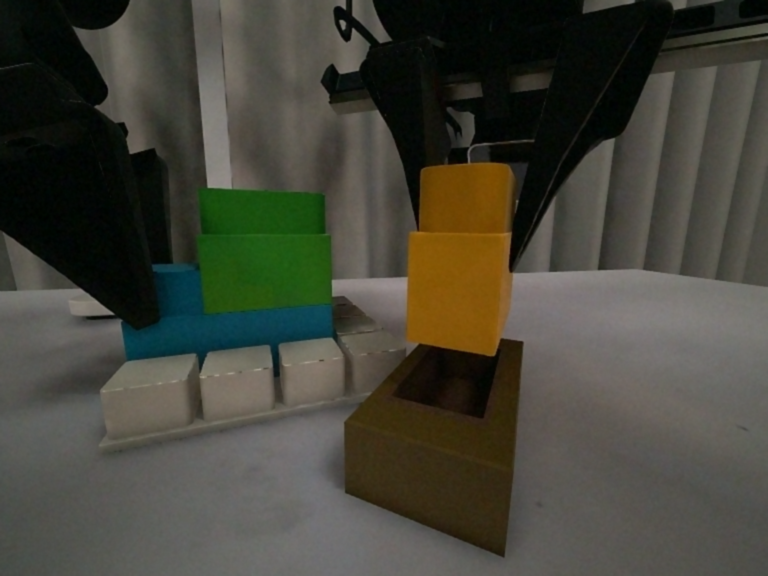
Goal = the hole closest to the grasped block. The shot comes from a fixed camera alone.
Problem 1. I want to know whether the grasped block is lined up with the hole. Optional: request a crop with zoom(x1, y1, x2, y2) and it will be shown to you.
zoom(290, 100, 740, 550)
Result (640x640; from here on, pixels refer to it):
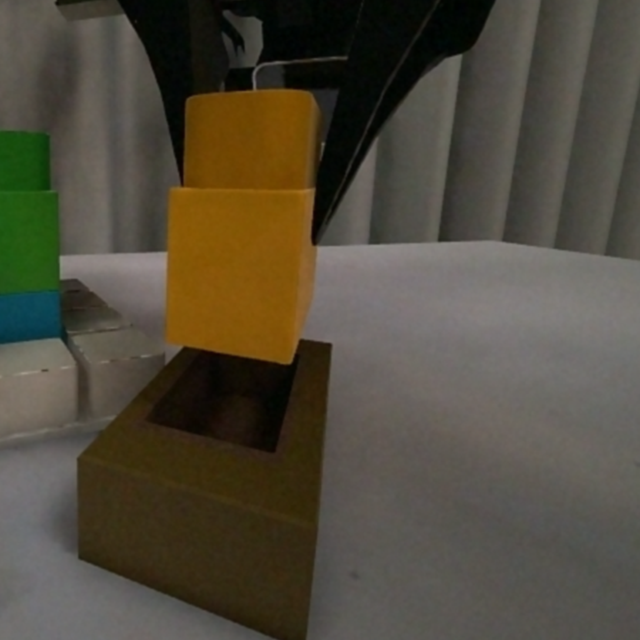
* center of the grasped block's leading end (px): (250, 317)
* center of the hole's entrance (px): (234, 382)
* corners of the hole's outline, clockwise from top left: (210, 339), (300, 354), (274, 453), (142, 420)
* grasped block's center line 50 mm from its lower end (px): (262, 138)
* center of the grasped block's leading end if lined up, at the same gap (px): (238, 318)
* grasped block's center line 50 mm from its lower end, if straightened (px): (262, 138)
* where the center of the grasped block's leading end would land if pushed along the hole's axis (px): (246, 379)
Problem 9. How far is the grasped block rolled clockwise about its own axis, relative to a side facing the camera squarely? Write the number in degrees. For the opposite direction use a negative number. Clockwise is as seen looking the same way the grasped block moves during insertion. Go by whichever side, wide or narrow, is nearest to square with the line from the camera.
10.0
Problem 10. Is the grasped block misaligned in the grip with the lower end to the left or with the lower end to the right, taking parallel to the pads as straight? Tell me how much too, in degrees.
right, 0.9°
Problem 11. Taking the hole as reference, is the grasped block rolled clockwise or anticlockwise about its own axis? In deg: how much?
clockwise, 0.7°
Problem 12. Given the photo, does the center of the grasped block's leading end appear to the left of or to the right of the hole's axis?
right
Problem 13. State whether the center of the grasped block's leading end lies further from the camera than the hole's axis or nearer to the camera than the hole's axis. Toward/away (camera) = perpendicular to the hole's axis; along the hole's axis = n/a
further
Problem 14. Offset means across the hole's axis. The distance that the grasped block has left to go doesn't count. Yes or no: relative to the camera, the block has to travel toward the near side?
Yes
